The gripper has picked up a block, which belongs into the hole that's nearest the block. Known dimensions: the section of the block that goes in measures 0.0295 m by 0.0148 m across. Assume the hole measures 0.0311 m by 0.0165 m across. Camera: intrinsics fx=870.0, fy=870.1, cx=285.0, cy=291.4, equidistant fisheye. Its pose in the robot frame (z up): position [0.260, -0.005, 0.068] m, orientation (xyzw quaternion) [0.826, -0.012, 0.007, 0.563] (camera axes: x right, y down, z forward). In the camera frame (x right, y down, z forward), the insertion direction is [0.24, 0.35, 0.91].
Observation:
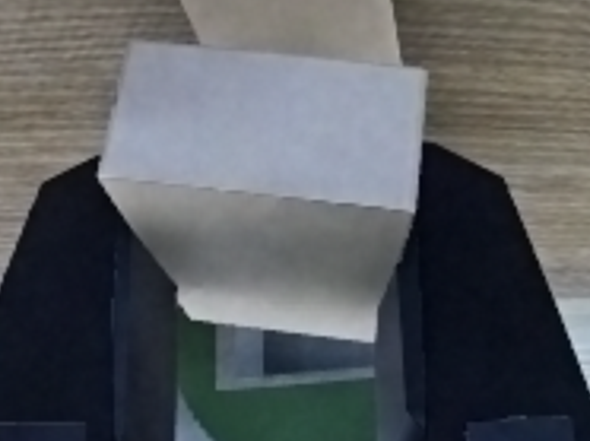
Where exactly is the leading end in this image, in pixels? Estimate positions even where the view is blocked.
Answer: (288, 285)
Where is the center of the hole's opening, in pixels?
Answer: (318, 327)
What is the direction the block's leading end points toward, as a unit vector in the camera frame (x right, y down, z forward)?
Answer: [0.05, 0.25, 0.97]
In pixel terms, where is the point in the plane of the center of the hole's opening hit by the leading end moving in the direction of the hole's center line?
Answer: (316, 327)
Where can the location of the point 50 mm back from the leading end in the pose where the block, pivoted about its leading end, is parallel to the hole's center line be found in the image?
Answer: (180, 120)
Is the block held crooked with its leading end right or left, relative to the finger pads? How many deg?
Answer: 0°
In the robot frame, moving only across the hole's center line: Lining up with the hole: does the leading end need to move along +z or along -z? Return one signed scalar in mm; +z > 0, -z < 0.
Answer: 0.0
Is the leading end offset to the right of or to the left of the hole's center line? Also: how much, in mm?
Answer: Left, 0.5 mm
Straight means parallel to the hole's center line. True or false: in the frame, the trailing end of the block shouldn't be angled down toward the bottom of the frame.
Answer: True
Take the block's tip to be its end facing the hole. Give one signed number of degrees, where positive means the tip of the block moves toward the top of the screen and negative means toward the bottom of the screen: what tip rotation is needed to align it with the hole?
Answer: -7
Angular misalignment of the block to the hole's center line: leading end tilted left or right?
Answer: Left
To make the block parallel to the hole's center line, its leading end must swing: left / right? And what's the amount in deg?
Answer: Right, 11°
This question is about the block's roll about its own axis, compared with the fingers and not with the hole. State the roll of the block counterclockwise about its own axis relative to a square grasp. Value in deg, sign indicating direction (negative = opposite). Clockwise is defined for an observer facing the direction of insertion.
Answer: -9
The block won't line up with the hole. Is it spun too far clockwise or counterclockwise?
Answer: It's spun 10° too far clockwise.
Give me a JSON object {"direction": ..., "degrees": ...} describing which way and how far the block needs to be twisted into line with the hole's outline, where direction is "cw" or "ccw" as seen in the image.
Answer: {"direction": "ccw", "degrees": 10}
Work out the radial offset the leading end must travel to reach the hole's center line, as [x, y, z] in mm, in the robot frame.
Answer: [0.5, 0.1, 0.0]
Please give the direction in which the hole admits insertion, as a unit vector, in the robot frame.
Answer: [0.22, -0.97, 0.00]
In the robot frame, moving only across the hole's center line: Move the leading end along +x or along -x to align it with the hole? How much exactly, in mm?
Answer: +x, 0.5 mm
